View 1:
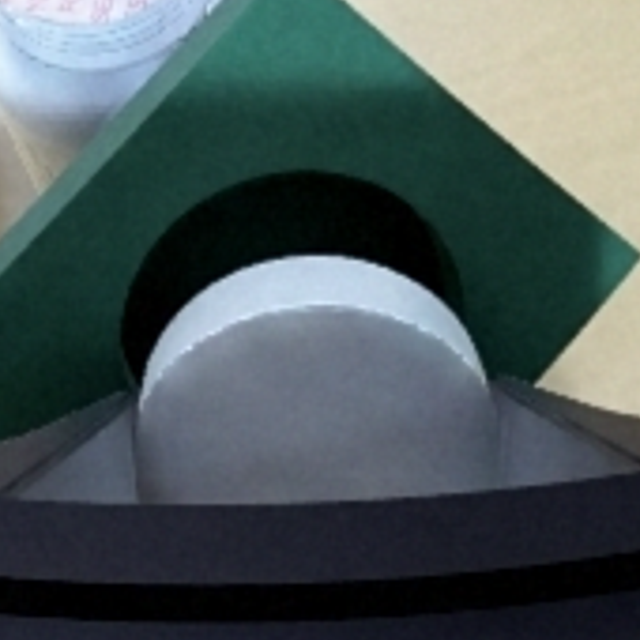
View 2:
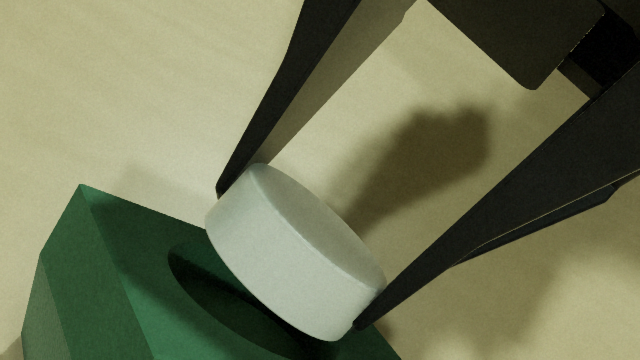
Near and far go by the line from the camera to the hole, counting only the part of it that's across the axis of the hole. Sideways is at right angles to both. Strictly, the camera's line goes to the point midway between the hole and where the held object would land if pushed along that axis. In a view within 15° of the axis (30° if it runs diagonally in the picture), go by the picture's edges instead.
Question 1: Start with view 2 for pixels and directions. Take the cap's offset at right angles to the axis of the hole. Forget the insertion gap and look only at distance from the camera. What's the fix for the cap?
Move it toward the camera.

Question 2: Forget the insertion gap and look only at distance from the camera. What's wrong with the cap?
Too far from the camera.

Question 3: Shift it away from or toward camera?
Toward

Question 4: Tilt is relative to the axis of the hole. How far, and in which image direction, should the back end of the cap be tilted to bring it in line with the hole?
10.1° to the left

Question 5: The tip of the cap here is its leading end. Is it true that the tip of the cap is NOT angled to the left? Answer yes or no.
no

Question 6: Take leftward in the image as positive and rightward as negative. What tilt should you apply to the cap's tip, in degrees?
-10.1°
